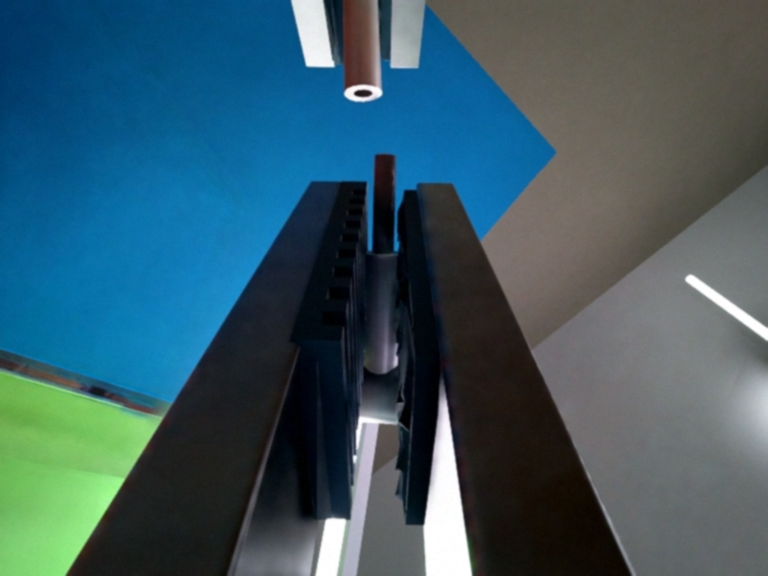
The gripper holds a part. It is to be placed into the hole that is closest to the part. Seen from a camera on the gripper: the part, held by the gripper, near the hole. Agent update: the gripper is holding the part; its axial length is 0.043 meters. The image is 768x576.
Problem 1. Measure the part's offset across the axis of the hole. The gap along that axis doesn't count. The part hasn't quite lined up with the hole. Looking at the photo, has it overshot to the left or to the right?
It has overshot to the right.
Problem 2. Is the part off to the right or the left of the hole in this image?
The right
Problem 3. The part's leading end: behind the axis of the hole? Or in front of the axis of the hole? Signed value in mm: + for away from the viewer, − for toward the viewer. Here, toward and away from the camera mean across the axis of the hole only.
-10.4
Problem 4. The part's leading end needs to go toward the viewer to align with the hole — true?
no
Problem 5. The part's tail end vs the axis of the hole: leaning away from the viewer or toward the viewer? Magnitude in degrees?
away, 13.4°
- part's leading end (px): (385, 153)
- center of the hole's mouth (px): (363, 92)
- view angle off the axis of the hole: 64.8°
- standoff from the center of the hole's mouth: 13.8 mm
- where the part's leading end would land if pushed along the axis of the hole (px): (386, 60)
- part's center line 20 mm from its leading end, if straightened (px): (382, 288)
